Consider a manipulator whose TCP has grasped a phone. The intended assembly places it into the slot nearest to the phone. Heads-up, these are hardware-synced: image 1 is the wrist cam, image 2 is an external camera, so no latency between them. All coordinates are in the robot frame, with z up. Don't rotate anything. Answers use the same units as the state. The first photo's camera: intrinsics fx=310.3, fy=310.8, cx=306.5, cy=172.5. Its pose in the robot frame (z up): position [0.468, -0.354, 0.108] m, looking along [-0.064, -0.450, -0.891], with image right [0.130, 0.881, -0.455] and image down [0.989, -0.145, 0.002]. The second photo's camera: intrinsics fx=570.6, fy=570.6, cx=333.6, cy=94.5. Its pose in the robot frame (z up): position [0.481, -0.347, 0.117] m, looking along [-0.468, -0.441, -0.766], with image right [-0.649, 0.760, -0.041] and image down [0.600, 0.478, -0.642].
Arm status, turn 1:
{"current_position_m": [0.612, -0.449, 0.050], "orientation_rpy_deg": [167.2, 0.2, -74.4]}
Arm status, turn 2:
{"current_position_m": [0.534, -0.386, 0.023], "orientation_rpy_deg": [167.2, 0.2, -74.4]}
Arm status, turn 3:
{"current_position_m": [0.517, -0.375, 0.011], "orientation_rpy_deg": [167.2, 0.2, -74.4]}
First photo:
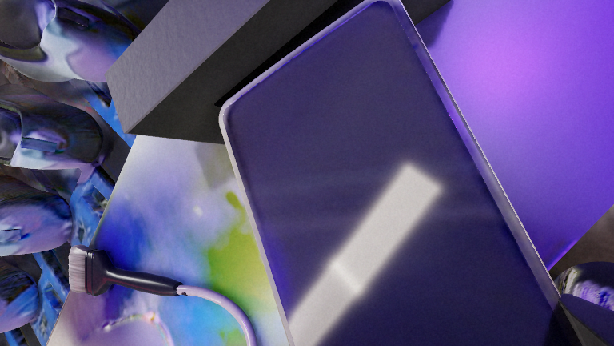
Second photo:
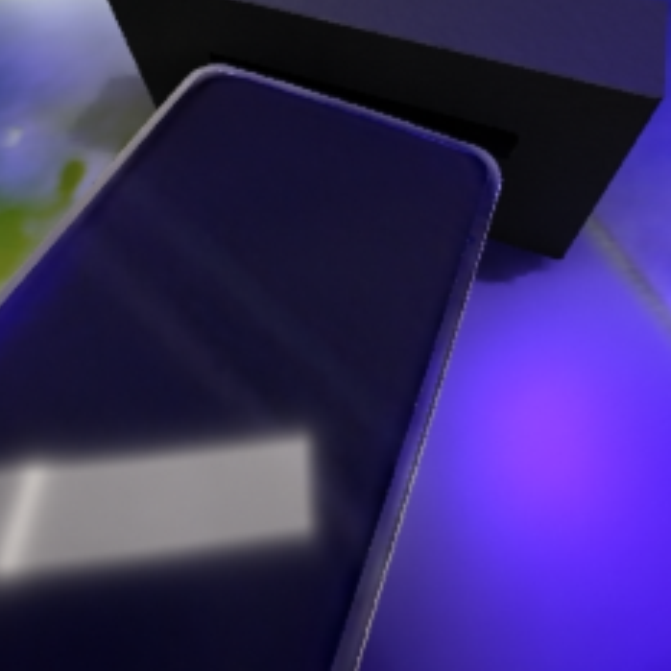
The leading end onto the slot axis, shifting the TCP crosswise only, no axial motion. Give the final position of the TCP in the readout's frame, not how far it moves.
[0.517, -0.375, 0.009]
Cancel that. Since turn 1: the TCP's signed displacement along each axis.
[-0.095, 0.074, -0.039]
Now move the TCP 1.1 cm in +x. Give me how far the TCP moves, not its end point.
[0.011, 0.000, 0.000]
